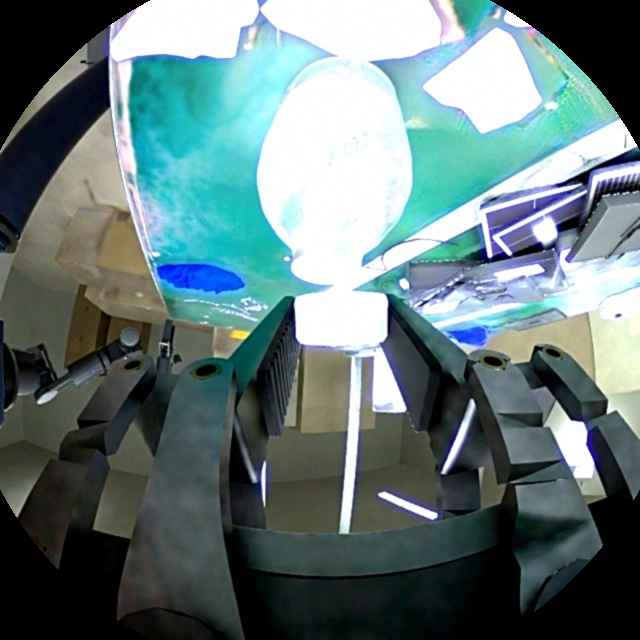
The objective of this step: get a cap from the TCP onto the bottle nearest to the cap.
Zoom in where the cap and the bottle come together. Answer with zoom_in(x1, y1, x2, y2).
zoom_in(260, 200, 430, 370)
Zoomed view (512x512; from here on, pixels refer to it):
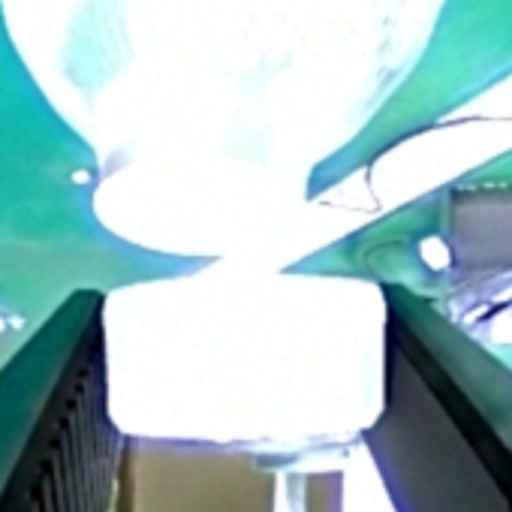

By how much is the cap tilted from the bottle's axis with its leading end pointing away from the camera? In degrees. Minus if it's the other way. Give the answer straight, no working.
-14

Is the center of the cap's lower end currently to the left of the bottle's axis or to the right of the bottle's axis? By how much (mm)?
6 mm right

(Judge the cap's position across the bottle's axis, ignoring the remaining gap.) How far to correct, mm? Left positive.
6 mm

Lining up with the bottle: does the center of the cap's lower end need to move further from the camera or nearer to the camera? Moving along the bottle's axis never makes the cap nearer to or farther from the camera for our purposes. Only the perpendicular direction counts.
further

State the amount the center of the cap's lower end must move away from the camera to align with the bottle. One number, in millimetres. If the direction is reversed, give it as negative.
+6

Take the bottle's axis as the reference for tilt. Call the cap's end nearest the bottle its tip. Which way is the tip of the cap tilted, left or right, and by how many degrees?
Left, 4 degrees

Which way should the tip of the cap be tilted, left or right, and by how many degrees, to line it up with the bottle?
Right, 4 degrees
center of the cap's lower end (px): (243, 294)
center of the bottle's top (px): (200, 211)
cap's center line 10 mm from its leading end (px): (245, 372)
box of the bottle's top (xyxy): [95, 158, 303, 253]
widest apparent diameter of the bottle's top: 208 px
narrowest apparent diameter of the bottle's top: 94 px
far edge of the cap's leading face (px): (237, 308)
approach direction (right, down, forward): [0.05, -0.96, 0.26]
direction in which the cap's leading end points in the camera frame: [-0.02, -1.00, 0.03]
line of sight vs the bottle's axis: 63 degrees
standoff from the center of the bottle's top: 15 mm
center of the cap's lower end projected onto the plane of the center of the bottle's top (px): (246, 194)
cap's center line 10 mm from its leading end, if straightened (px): (241, 369)
